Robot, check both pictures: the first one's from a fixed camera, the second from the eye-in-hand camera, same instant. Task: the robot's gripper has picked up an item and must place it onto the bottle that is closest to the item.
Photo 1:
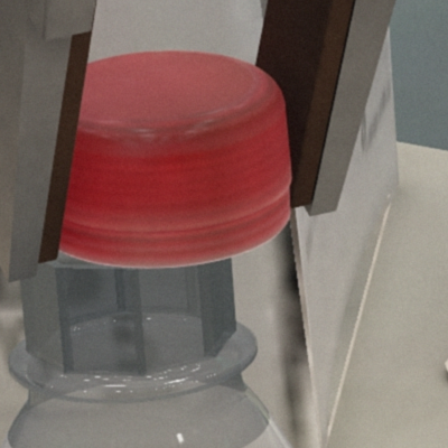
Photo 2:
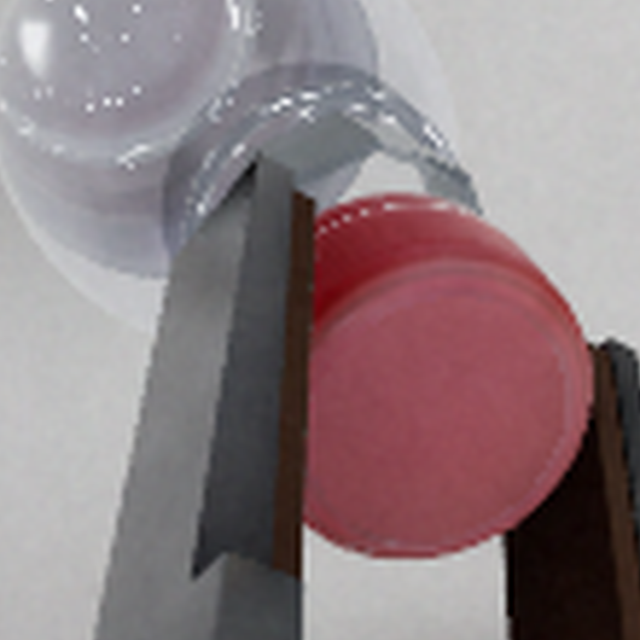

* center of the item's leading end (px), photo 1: [164, 221]
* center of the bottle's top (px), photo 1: [123, 236]
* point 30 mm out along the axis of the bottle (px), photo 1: [104, 9]
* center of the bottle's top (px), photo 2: [372, 271]
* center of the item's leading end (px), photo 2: [384, 343]
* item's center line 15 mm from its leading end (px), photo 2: [428, 408]
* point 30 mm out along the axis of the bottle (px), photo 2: [483, 379]
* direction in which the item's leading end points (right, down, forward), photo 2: [-0.24, -0.40, 0.89]
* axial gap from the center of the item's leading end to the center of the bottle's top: 2.9 mm
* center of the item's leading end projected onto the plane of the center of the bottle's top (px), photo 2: [375, 333]
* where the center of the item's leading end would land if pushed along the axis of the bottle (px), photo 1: [166, 242]
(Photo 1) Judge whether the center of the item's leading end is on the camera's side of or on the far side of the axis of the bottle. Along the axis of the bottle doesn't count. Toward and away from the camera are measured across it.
camera's side
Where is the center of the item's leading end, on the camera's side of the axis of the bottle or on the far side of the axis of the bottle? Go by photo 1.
camera's side
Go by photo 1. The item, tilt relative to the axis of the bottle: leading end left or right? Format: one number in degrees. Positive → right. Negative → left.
-1
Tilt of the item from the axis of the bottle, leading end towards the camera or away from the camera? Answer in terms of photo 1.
away
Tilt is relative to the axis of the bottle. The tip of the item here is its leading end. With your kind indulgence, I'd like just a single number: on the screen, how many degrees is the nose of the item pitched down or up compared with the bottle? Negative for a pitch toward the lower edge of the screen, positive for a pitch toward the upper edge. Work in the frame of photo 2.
+3°
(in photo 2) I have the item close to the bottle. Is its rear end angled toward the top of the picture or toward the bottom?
Bottom
